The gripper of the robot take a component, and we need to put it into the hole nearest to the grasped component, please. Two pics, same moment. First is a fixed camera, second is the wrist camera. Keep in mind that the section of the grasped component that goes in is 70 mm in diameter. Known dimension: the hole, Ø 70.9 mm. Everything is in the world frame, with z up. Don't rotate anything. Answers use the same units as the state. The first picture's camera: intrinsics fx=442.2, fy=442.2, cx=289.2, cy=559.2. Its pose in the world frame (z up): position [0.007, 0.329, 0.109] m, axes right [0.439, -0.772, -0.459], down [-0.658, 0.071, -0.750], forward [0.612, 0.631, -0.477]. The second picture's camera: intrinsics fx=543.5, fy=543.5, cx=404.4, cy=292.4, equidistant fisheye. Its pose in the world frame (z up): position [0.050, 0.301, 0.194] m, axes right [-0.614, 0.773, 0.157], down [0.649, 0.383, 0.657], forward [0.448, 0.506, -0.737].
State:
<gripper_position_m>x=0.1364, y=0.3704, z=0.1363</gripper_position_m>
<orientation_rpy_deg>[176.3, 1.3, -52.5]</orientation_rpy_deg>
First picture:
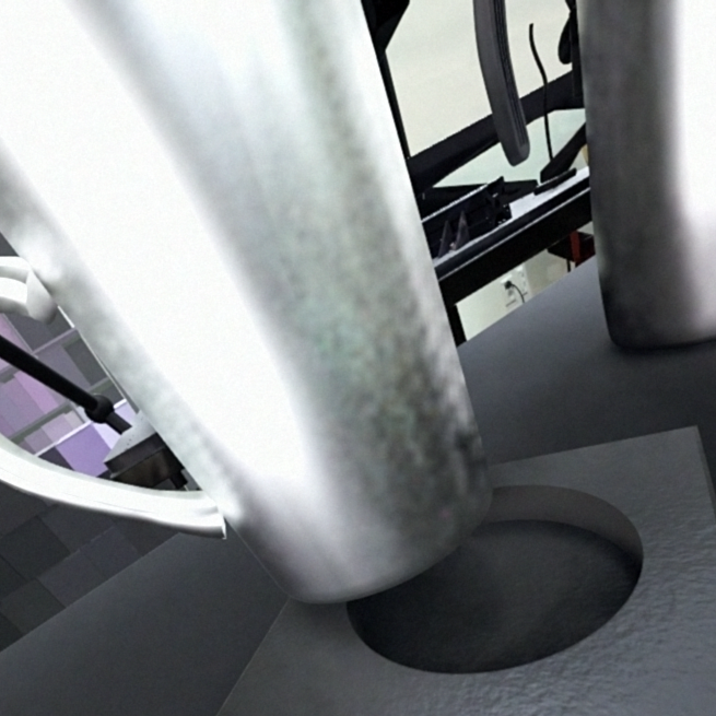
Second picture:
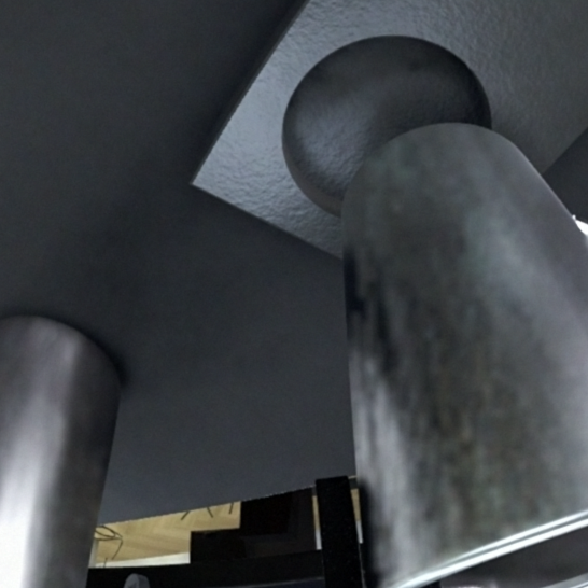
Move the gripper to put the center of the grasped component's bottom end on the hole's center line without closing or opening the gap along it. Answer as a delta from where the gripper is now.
x=-0.0086, y=-0.0273, z=0.0000

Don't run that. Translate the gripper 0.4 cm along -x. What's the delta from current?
x=-0.0040, y=0.0000, z=0.0000

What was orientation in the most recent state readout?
[176.3, 1.3, -52.5]
